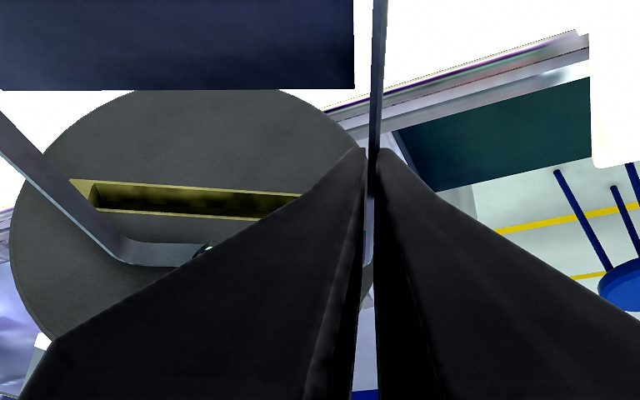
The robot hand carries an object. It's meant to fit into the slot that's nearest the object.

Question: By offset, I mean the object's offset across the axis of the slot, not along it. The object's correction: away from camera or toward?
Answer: Away from the camera.
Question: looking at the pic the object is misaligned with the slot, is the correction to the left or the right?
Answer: to the left
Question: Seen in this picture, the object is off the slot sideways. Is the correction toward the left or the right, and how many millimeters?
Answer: Toward the left, 10 mm
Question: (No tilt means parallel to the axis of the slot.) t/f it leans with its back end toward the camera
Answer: true
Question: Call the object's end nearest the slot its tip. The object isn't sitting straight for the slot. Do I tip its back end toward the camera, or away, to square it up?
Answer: Away
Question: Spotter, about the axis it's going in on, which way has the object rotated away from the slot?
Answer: Clockwise
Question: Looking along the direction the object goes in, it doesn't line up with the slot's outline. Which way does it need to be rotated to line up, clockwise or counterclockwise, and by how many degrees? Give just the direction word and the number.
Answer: counterclockwise 2.1
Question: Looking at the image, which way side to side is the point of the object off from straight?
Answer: Right
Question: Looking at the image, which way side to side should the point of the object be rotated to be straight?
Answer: Left
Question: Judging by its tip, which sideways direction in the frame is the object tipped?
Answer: Right
